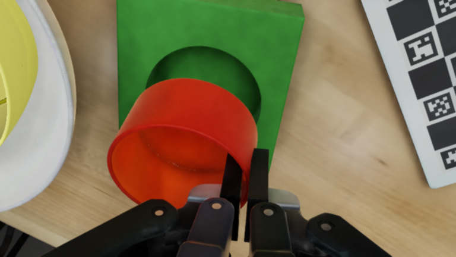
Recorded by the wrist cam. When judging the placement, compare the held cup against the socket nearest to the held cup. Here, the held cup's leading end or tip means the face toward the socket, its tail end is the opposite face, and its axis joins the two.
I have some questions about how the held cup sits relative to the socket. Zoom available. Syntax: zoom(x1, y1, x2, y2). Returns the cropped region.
zoom(90, 10, 310, 230)
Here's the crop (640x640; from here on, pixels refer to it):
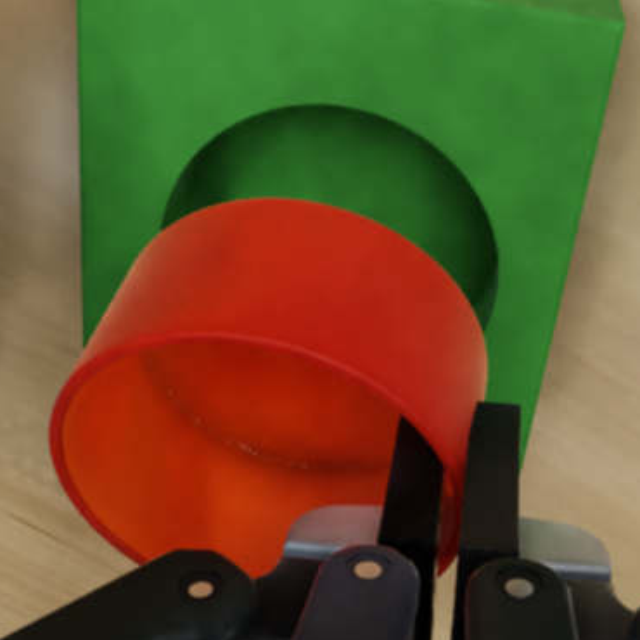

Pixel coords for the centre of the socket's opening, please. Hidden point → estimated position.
(327, 270)

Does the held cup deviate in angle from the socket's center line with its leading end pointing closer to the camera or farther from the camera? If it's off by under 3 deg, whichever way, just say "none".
Closer

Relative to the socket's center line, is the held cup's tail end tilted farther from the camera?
Yes

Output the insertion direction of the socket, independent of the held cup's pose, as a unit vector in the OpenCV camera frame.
[0.11, -0.50, 0.86]

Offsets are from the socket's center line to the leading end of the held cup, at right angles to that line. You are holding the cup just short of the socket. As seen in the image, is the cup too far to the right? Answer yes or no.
Yes

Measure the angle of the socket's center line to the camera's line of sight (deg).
28 deg

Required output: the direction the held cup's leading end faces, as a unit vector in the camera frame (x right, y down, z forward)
[0.16, -0.67, 0.72]

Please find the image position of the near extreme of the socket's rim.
(383, 116)

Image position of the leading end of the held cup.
(306, 341)

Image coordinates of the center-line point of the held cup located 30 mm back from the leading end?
(261, 476)

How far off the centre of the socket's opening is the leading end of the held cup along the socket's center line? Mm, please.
31.4 mm

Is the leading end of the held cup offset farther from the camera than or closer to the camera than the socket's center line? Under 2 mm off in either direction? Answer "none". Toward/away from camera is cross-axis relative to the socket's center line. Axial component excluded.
Closer

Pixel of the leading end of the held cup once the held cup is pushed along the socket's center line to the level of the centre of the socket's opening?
(335, 259)

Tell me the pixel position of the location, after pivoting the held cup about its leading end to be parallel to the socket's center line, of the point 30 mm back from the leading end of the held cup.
(268, 444)
